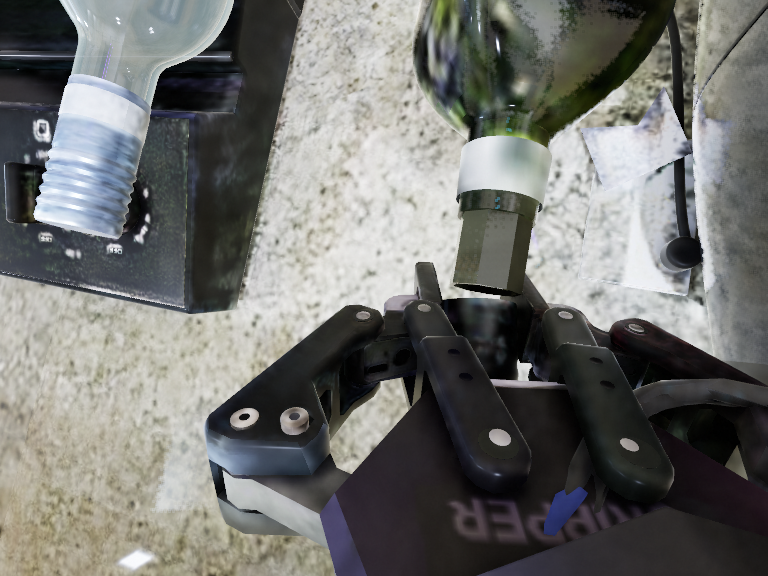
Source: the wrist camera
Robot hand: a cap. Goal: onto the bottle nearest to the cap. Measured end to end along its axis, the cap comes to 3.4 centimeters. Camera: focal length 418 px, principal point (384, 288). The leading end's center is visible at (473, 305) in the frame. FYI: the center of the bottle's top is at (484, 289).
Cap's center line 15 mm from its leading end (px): (473, 345)
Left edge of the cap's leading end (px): (432, 304)
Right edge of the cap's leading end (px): (516, 305)
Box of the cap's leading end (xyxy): [432, 297, 516, 311]
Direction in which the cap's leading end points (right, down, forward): [0.04, -0.98, 0.20]
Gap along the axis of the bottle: 5 mm
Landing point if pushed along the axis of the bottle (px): (476, 291)
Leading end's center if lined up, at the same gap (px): (481, 304)
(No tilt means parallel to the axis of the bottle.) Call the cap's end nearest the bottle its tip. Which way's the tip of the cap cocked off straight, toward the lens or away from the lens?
Away
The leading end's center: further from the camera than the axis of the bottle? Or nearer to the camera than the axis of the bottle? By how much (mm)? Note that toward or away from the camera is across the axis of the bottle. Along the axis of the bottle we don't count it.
Unclear from this view: somewhere between 3 mm further and 16 mm further. I'd look again from closer, or from another side.
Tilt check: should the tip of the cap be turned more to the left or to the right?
right
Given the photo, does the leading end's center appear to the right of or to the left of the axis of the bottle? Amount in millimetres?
Left, 3 mm
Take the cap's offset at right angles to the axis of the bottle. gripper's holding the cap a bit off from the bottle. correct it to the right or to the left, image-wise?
to the right
